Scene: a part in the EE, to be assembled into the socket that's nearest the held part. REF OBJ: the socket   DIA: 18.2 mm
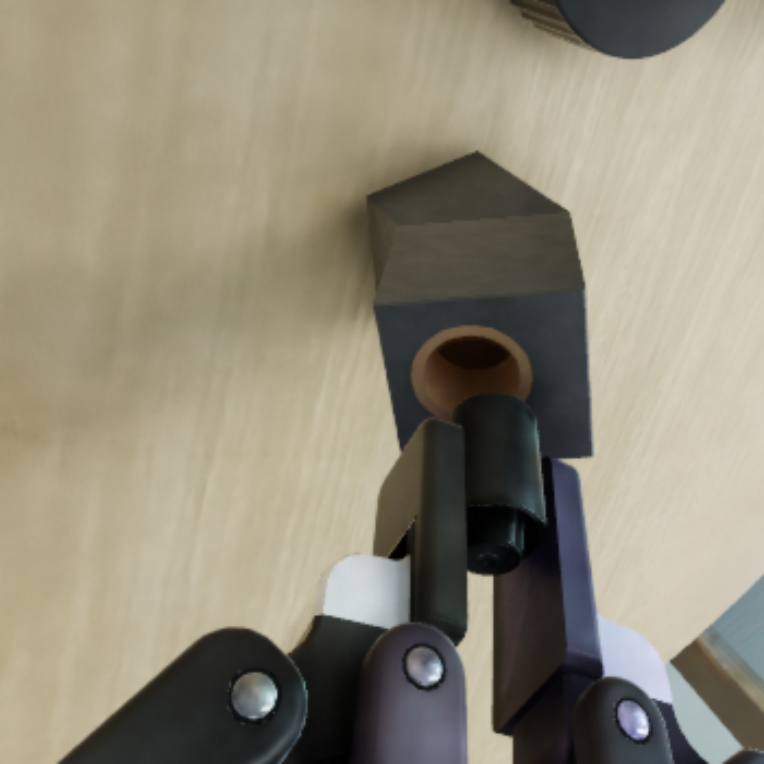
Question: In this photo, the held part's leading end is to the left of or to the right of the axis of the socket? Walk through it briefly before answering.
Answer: Leading end at [493, 420], socket at [471, 377]
Gap along the axis ≈ 5.5 mm
Pushed straight in, it lands at [494, 402]
Its miss has a component of 23.7 px to the right
Scale that way ≈ 5.34 px/mm
Offset = 23.7 / 5.34 = 4.4 mm
Final answer: right

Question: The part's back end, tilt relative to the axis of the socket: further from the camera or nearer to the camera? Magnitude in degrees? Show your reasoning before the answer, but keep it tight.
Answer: Leading end at [493, 420]
20 mm back along its center line: [490, 519]
If it were straight, that would be at [491, 499]
The difference has a component of 21.6 px further from the camera
At about 4.79 px/mm, that's 21.6 / 4.79 = 4.5 mm
Its back end leans asin(4.5 / 20) = 13° that way, so its leading end points nearer to the camera
Final answer: 13° further

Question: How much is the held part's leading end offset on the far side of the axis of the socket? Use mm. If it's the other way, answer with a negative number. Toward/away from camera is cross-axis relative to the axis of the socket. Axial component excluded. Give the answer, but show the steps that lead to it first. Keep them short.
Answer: Leading end at [493, 420], socket at [471, 377]
Gap along the axis ≈ 5.5 mm
Pushed straight in, it lands at [494, 402]
Its miss has a component of 23.2 px further from the camera
Scale that way ≈ 4.43 px/mm
Offset = 23.2 / 4.43 = 5.2 mm
Final answer: 5.2

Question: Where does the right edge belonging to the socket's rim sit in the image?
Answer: [520, 380]

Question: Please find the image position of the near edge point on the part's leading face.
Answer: [495, 391]

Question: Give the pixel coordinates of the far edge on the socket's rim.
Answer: [470, 417]

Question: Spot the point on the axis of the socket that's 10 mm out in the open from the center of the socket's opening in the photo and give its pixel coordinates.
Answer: [469, 410]

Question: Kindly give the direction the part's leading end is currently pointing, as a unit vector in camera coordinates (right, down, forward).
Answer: [0.02, -0.61, 0.79]

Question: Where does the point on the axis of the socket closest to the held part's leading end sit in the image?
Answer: [470, 395]
